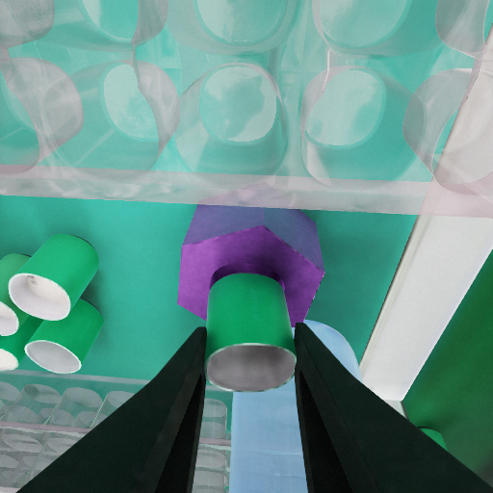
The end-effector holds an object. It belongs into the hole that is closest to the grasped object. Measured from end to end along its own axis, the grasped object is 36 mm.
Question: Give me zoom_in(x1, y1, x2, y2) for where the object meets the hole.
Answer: zoom_in(140, 230, 330, 420)
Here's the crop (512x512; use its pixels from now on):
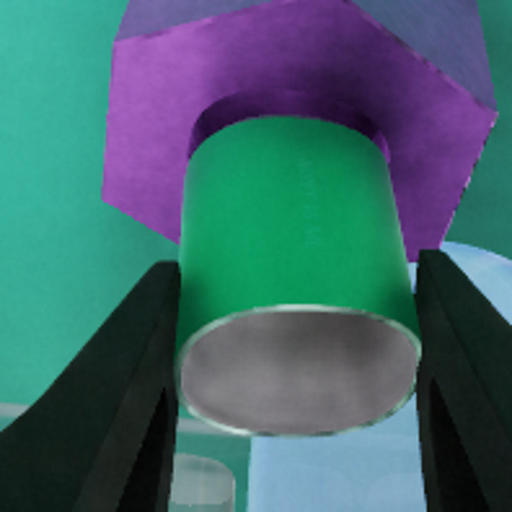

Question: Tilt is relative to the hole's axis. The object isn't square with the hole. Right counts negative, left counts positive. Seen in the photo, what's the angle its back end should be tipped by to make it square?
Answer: 7.0°

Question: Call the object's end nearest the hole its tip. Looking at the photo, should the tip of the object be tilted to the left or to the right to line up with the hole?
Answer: To the right.

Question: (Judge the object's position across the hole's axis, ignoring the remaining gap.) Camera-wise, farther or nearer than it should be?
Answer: Nearer
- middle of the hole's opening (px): (287, 162)
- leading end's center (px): (284, 167)
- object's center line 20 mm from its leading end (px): (292, 273)
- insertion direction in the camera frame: [0.07, -0.60, 0.80]
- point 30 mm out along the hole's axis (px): (271, 325)
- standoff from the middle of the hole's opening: 2.7 mm
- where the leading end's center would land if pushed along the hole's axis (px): (286, 154)
